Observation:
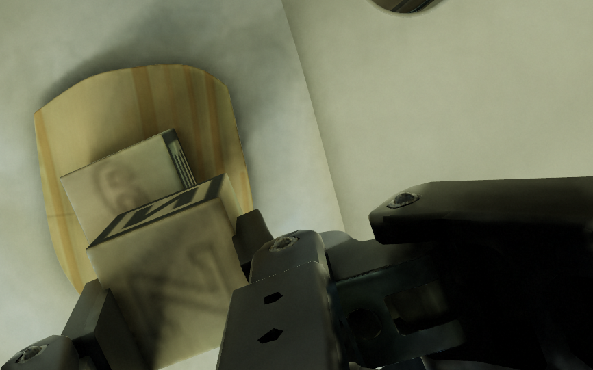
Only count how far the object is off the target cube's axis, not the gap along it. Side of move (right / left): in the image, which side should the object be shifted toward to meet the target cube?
Left

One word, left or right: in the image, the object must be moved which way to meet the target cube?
left

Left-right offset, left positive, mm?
-16.6 mm

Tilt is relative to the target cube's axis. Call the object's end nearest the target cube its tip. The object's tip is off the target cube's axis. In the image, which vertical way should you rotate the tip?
Down

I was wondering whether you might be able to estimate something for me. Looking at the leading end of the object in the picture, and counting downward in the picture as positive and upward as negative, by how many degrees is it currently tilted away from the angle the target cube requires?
-2°

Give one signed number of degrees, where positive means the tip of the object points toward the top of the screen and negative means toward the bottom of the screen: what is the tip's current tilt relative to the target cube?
2

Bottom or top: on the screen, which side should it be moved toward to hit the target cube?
top
